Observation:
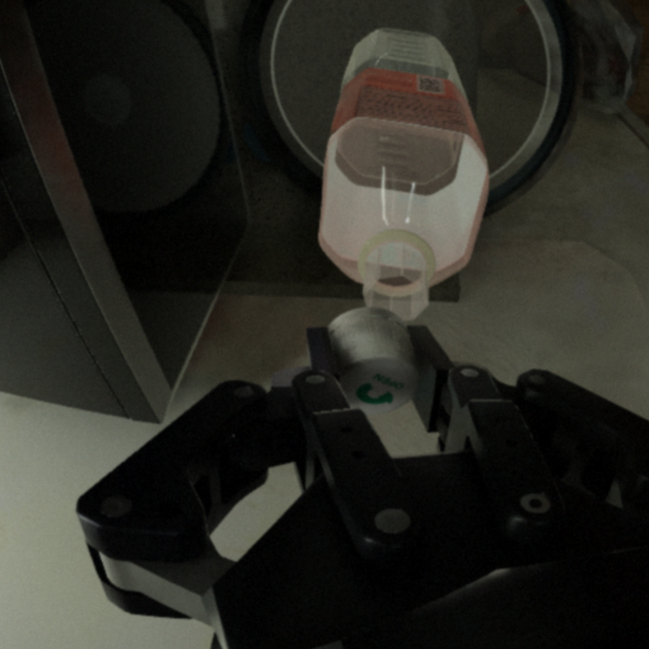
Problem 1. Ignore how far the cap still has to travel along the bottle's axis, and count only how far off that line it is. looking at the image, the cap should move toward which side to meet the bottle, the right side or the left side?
the right side
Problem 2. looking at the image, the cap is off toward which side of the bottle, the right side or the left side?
the left side
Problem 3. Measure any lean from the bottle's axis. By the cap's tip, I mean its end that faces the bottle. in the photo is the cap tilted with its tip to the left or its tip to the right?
left
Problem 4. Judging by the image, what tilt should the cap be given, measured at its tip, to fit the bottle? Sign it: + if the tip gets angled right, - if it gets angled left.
13°
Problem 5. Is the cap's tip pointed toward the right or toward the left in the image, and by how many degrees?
Toward the left, 13°
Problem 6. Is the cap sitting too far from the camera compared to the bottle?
Yes
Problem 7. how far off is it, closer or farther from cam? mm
farther, 4 mm
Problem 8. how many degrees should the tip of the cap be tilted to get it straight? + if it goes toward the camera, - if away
+3°
